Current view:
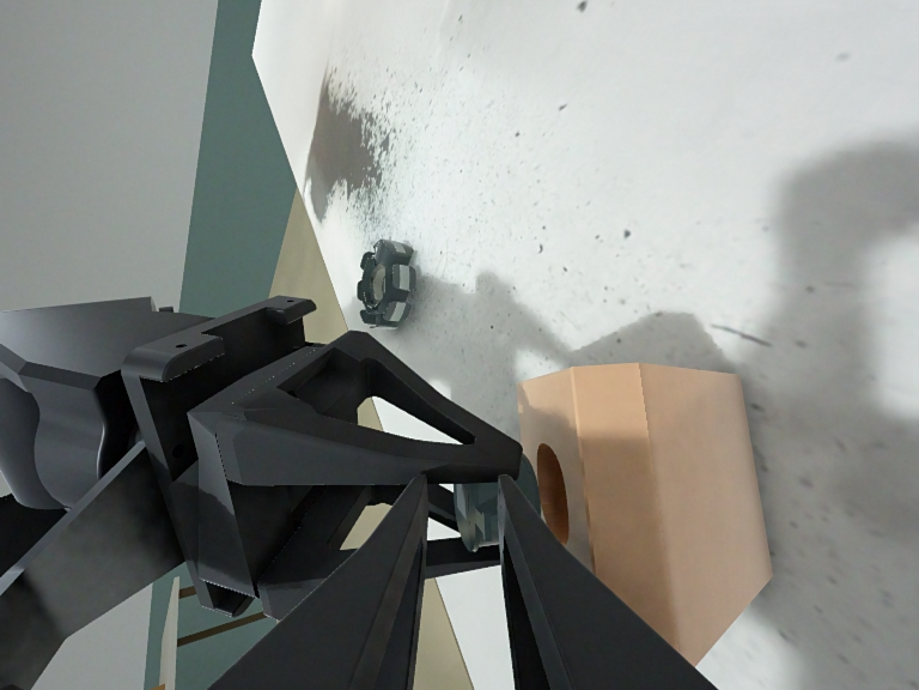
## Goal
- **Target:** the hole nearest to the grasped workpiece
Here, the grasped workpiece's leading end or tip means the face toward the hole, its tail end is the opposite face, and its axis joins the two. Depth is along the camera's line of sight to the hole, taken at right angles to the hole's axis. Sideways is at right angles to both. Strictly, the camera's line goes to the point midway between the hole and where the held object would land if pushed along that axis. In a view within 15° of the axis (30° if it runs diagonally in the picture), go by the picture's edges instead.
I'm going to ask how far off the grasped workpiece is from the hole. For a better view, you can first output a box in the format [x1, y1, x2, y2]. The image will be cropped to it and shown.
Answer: [430, 380, 640, 590]
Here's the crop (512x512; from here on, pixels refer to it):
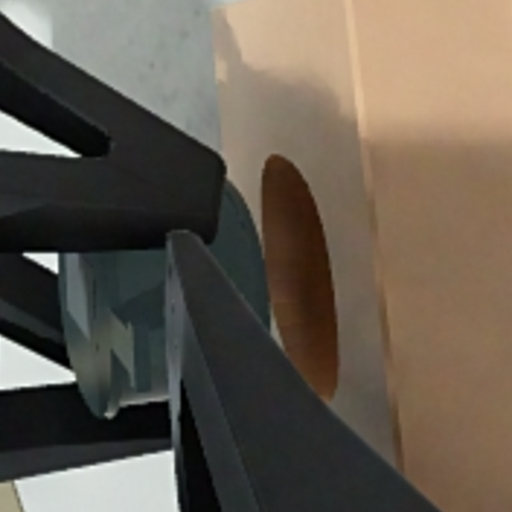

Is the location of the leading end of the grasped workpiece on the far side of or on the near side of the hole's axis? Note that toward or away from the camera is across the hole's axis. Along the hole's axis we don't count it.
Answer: Far side

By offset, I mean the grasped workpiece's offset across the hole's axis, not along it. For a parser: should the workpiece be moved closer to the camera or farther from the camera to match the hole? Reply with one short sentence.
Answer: It should be moved closer to the camera.

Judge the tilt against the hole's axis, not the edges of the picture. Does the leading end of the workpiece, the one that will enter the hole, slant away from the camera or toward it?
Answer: away

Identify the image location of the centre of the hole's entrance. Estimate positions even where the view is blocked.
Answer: (294, 269)

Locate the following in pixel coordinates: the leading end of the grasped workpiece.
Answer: (221, 274)

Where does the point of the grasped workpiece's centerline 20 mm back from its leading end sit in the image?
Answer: (82, 289)

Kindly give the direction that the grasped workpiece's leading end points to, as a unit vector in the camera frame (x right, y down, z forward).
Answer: [0.98, -0.02, 0.21]

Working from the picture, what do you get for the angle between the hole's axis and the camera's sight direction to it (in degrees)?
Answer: 76°

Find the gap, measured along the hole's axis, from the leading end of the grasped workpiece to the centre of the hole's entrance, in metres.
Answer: 0.0082 m

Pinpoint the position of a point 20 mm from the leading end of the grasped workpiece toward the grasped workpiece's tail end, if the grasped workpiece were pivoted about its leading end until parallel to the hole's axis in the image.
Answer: (79, 285)

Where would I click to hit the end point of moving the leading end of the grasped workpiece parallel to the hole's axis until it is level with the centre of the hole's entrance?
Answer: (279, 270)
